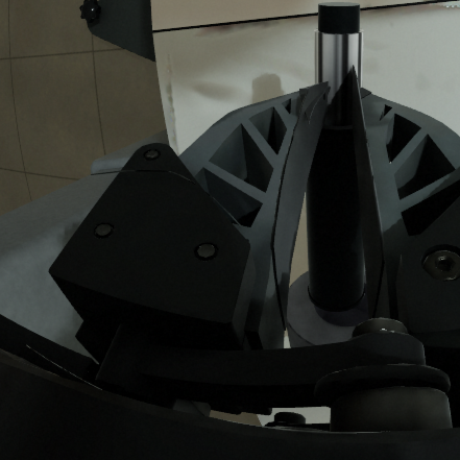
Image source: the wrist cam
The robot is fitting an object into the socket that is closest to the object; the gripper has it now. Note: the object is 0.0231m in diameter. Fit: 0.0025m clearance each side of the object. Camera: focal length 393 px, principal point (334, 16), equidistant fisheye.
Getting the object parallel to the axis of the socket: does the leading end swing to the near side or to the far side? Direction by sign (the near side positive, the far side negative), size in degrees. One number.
-2
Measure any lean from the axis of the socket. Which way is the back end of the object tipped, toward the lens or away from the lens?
Away from the lens
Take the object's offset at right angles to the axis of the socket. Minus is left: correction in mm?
4.4 mm
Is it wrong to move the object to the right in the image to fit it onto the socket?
No
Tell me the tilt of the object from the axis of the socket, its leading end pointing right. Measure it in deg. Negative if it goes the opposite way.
-1
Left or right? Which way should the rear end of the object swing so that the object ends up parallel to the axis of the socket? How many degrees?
1° left
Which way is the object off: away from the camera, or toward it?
toward
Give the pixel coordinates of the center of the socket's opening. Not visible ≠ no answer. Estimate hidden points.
(346, 302)
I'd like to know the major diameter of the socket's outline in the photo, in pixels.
66
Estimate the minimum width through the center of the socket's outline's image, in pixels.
47
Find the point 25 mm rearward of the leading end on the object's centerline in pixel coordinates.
(336, 249)
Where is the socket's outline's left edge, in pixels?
(313, 302)
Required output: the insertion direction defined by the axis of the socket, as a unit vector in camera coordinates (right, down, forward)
[0.02, 0.99, 0.17]
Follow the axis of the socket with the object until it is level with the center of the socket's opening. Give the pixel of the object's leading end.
(336, 306)
